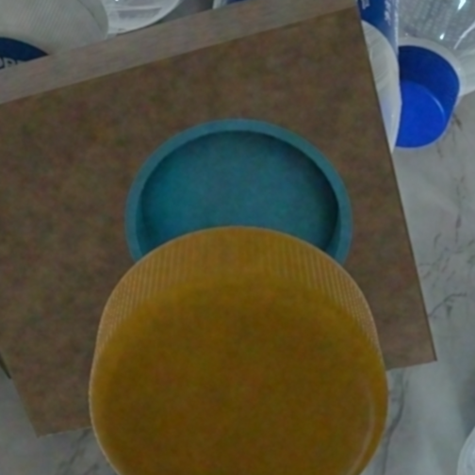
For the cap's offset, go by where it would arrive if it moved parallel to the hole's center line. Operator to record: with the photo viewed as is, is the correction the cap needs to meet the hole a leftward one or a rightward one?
Leftward
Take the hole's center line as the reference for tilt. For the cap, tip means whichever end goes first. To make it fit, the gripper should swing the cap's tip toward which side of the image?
Right
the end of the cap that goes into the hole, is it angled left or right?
left
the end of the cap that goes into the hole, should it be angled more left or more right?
right
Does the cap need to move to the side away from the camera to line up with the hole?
Yes
